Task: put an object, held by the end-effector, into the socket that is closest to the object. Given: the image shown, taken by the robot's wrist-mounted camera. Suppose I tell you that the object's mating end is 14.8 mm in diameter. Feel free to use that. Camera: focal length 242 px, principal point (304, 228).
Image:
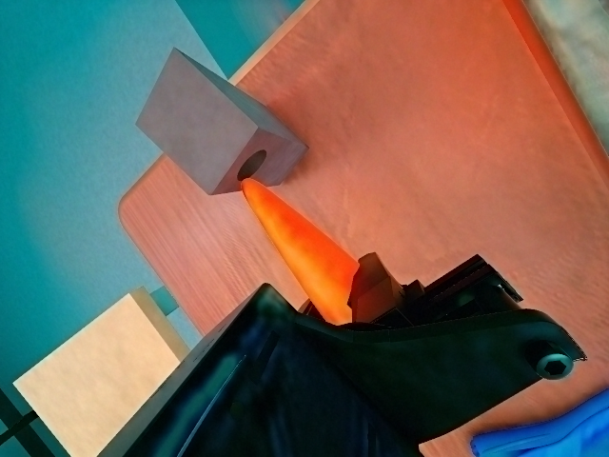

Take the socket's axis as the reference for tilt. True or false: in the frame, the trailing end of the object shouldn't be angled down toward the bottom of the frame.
True

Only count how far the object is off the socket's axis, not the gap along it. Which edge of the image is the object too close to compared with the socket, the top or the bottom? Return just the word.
bottom

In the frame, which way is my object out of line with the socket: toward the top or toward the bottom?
bottom

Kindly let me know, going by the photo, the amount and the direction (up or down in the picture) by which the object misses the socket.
Down, 7 mm
